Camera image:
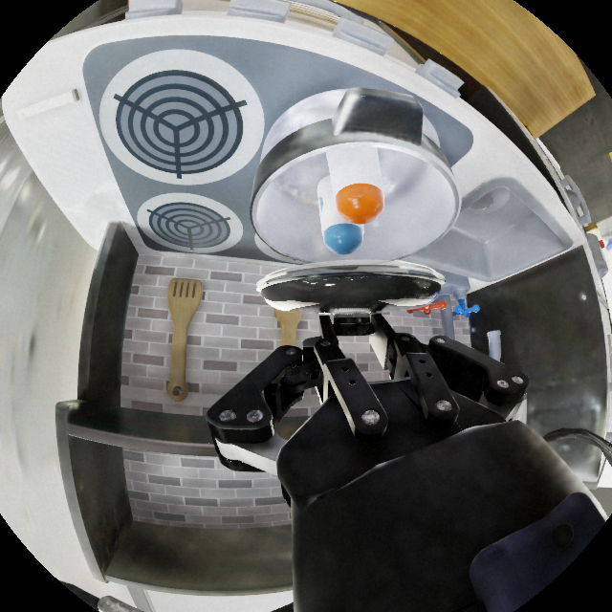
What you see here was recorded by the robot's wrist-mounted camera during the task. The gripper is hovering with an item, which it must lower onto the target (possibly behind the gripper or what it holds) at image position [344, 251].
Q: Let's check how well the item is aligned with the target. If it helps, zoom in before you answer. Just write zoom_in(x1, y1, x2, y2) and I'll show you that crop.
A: zoom_in(190, 70, 490, 370)
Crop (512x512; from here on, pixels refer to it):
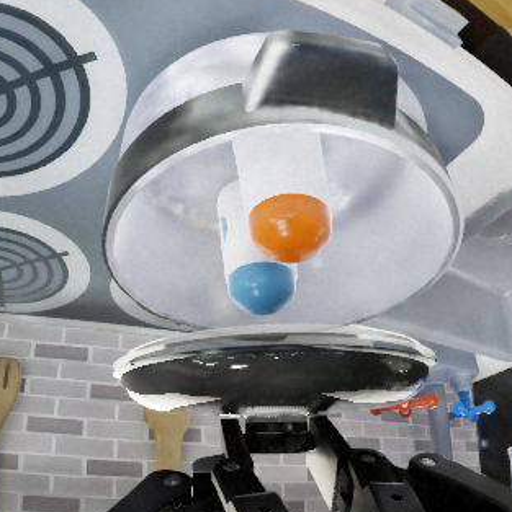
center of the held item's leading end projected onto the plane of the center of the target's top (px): (270, 311)
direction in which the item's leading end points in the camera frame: [-0.01, -1.00, 0.08]
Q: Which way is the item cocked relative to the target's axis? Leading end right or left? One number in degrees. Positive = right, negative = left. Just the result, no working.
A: 1.5
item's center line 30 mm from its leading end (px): (276, 439)
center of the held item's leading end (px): (274, 360)
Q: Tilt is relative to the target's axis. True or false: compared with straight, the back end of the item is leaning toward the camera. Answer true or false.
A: false
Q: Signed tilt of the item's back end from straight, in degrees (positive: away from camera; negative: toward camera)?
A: +11.1°
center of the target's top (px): (263, 309)
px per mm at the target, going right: 2.5
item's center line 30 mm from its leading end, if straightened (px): (278, 437)
